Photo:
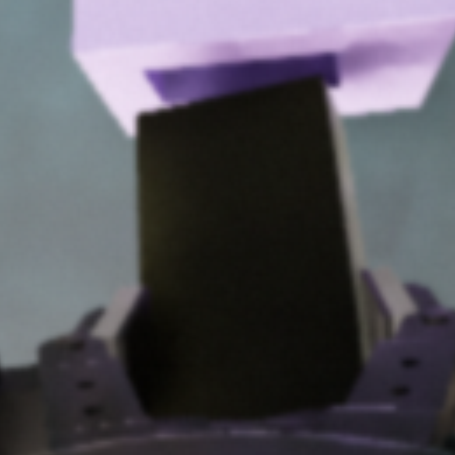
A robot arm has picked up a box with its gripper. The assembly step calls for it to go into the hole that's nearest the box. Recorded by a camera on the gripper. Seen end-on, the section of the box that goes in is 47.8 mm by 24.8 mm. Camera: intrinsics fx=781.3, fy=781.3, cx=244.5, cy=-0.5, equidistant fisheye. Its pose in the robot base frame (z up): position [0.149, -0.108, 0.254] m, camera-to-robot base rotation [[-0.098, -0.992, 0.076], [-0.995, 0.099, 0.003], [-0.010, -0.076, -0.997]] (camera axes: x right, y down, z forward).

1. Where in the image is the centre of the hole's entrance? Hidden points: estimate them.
[247, 79]
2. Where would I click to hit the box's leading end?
[241, 116]
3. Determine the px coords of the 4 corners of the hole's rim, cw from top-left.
[142, 70], [347, 50], [340, 87], [158, 105]
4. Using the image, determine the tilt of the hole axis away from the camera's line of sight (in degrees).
70
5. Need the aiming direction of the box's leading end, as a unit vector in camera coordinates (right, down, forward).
[-0.07, -0.80, 0.59]
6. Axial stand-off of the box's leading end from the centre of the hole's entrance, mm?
9.9 mm
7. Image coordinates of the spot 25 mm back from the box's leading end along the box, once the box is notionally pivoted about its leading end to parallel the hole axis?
[250, 213]
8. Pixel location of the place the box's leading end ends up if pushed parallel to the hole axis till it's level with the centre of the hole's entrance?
[238, 79]
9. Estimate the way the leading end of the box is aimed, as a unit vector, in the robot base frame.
[0.85, -0.01, -0.53]
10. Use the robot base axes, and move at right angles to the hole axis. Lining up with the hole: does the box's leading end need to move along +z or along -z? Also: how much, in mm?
Can't tell exactly from this view: somewhere between 10.0 mm -z and 2.0 mm +z. A closer look or another angle would help.
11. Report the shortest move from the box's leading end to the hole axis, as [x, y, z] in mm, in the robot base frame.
[-0.3, -2.1, -0.7]
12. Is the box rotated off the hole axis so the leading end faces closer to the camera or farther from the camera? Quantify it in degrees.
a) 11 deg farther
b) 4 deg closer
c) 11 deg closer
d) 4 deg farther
a
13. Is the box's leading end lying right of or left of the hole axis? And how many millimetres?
2.1 mm left
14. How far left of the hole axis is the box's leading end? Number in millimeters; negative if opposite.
2.1
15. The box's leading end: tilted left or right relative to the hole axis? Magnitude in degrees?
1 deg right
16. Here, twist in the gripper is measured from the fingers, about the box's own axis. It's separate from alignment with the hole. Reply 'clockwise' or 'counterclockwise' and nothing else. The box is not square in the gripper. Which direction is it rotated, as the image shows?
counterclockwise
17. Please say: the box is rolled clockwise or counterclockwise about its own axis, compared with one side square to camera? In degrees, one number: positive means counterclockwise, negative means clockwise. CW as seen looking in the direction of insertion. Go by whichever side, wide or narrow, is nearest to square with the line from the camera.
16
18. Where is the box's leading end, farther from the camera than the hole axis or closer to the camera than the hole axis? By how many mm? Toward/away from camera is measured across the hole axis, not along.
Hard to tell from this view: probably between 11.0 mm closer and 1.0 mm farther. A closer look or another angle would help.
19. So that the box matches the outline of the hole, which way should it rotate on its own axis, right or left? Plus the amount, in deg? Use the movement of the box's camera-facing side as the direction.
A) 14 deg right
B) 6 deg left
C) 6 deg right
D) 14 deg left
A
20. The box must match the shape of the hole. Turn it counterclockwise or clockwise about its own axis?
Clockwise
